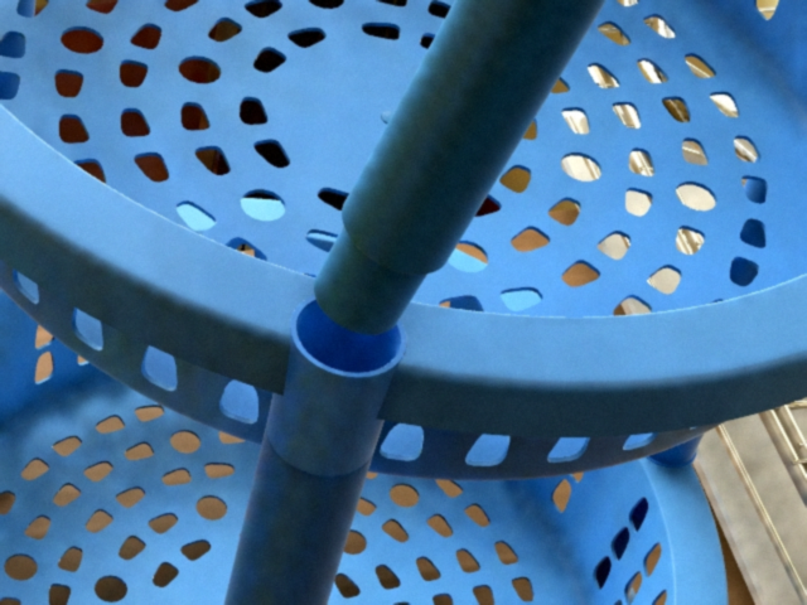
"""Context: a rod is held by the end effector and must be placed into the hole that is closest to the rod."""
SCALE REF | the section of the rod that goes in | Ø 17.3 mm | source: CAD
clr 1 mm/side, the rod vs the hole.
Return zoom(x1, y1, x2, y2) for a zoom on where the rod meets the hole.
zoom(150, 10, 570, 430)
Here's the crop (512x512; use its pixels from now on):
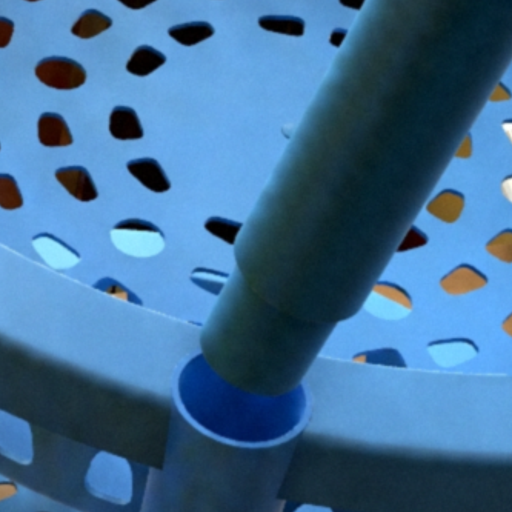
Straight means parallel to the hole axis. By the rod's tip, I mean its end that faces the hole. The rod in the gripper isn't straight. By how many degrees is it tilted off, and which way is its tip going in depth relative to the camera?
6°, tip toward the camera
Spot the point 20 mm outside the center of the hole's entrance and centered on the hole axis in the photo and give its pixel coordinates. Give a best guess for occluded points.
(267, 302)
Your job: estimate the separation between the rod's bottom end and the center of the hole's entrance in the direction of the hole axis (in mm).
8 mm
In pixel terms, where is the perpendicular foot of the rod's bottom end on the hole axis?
(251, 358)
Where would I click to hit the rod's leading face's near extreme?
(241, 391)
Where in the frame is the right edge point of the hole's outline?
(303, 410)
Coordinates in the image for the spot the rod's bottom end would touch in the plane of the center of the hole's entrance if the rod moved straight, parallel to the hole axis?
(240, 391)
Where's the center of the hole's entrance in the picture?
(242, 393)
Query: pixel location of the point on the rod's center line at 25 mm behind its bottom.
(317, 239)
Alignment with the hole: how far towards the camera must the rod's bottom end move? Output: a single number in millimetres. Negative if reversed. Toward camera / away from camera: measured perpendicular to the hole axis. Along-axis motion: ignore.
0
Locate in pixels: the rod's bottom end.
(250, 356)
